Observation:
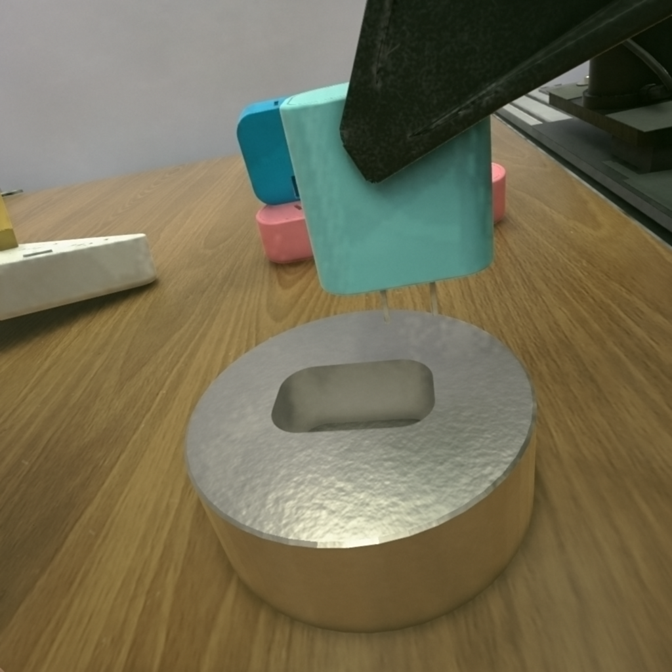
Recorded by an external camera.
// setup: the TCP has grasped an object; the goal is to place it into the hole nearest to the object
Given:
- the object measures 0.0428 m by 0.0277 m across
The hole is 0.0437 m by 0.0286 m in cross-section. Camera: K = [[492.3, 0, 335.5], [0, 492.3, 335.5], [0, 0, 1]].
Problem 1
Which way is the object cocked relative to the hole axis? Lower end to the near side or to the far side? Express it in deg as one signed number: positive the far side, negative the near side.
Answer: 0
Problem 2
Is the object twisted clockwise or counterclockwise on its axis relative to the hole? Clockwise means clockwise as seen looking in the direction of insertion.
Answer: counterclockwise
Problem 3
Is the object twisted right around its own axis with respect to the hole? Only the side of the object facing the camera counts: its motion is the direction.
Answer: yes
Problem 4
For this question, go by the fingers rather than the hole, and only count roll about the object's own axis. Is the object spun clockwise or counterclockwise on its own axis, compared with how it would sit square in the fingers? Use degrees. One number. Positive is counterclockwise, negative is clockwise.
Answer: 1
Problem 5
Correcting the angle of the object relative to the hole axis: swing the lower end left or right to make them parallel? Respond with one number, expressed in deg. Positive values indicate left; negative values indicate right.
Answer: 1
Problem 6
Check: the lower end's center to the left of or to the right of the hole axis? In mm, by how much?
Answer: 18.9 mm right
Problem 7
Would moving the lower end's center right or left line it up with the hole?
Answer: left
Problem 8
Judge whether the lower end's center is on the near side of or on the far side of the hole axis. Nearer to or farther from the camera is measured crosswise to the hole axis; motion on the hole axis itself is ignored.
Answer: far side
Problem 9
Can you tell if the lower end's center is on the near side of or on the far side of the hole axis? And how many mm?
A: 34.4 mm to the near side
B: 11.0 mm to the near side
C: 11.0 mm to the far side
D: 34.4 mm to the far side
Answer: C
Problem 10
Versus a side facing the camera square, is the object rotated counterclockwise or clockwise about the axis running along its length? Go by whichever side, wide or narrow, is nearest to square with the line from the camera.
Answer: counterclockwise
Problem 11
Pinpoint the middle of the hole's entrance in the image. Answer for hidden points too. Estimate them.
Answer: (352, 393)
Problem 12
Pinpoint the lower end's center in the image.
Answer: (410, 316)
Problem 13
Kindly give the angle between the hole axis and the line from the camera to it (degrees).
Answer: 52
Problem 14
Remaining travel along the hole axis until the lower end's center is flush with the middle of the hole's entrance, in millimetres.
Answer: 14.6 mm
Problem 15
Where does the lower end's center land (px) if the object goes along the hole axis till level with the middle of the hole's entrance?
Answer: (415, 359)
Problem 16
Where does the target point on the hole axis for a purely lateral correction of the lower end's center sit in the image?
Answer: (343, 349)
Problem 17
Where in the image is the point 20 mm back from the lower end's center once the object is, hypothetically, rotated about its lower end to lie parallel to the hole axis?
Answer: (402, 248)
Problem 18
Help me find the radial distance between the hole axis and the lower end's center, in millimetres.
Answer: 21.9
